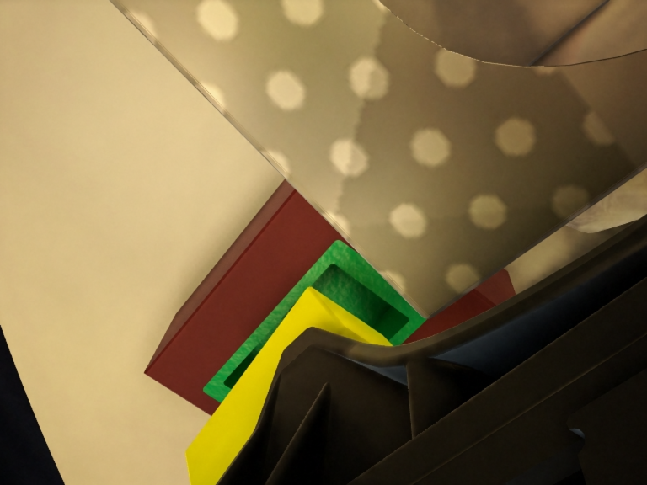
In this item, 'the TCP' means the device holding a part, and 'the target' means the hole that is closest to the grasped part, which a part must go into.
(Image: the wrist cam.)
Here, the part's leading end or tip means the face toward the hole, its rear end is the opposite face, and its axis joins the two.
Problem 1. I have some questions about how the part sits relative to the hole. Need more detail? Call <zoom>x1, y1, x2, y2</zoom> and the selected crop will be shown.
<zoom>130, 85, 530, 485</zoom>
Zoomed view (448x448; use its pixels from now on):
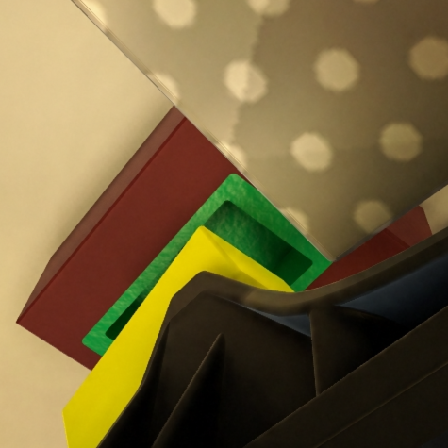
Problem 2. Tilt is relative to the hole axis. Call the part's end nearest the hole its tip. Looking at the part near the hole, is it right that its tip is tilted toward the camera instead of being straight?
No
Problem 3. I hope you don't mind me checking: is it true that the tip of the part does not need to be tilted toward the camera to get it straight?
No
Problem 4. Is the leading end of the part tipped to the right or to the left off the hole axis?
Left
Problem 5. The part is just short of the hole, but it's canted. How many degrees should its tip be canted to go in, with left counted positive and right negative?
-20°
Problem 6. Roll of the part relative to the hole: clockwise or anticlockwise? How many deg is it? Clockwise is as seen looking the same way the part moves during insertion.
Clockwise, 2°
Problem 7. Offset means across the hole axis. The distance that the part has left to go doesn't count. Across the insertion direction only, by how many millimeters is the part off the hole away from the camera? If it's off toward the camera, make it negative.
-2.4 mm
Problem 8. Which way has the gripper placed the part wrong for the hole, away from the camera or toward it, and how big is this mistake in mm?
Toward the camera, 2.4 mm.
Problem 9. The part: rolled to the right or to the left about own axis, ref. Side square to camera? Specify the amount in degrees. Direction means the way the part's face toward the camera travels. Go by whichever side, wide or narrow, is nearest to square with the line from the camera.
Left, 29°
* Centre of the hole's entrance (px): x=204, y=299
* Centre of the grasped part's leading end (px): x=175, y=344
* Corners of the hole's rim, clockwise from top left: x=226, y=198, x=314, y=262, x=185, y=387, x=103, y=334
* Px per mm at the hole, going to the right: 3.5
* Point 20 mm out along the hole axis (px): x=196, y=344
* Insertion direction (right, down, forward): [0.09, -0.44, 0.89]
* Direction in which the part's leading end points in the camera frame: [-0.29, -0.26, 0.92]
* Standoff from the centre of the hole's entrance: 2.44 cm
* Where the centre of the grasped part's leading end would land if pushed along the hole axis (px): x=187, y=289
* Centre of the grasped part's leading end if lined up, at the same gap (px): x=194, y=355
